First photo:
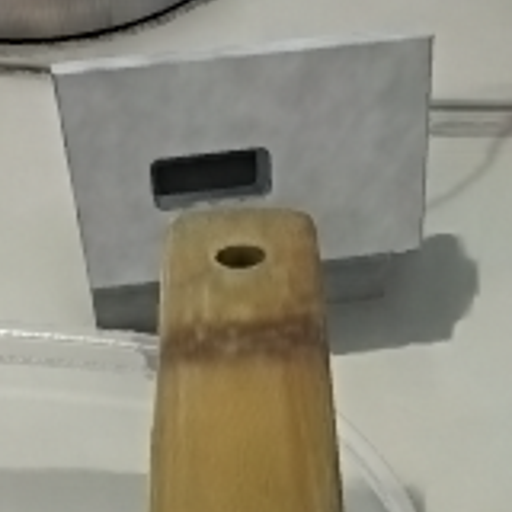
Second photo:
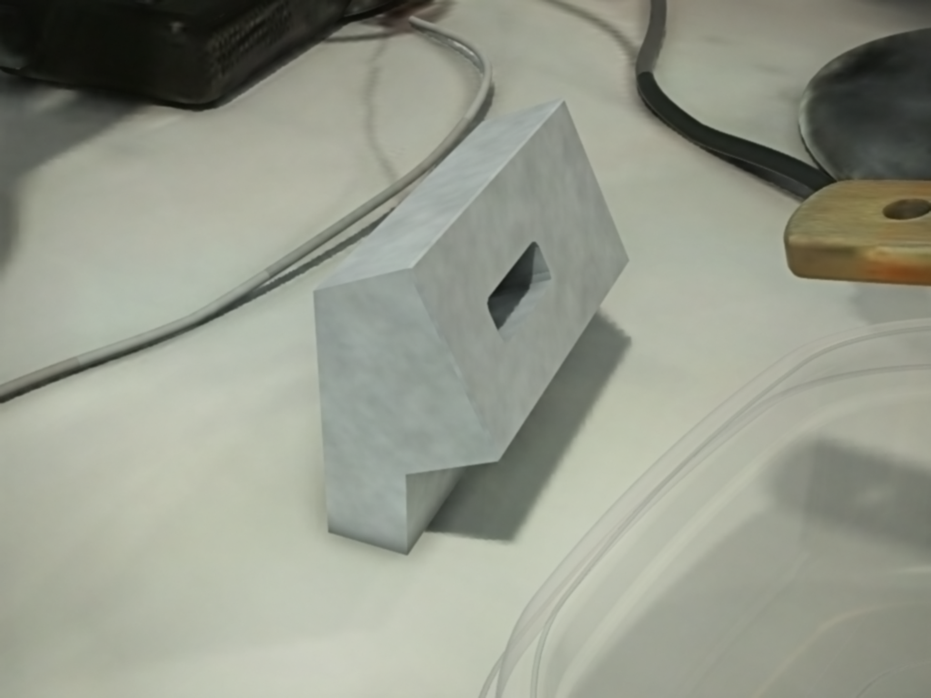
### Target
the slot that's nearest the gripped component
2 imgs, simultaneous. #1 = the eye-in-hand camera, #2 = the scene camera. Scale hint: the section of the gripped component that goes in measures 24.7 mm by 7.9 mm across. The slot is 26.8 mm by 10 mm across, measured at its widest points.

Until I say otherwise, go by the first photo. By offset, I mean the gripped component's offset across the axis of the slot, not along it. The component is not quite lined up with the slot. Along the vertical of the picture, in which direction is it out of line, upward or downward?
Upward

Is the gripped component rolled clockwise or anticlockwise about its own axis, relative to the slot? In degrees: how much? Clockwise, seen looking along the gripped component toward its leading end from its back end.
Clockwise, 1 degree

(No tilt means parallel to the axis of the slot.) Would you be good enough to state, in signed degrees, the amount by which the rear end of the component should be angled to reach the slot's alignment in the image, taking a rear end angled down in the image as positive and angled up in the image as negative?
-12°

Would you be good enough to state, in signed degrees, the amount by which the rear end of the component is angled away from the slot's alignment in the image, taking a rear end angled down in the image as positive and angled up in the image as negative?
+12°
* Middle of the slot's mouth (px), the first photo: (212, 179)
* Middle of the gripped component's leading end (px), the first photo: (240, 227)
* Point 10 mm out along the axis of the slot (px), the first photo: (219, 188)
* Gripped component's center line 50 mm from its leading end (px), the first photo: (242, 394)
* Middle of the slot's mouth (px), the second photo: (520, 290)
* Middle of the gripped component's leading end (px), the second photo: (796, 226)
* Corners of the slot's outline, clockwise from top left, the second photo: (535, 237), (553, 280), (505, 347), (484, 302)
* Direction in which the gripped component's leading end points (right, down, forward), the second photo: [-0.81, -0.10, 0.58]
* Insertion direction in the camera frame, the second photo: [-0.83, 0.16, 0.53]
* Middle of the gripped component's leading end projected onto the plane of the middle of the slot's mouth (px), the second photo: (509, 289)
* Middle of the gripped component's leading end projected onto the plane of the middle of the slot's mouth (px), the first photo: (195, 169)

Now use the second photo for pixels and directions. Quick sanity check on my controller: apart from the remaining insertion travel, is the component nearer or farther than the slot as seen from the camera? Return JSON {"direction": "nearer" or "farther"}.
{"direction": "nearer"}

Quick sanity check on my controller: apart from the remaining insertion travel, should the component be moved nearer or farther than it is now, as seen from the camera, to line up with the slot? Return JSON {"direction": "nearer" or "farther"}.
{"direction": "farther"}
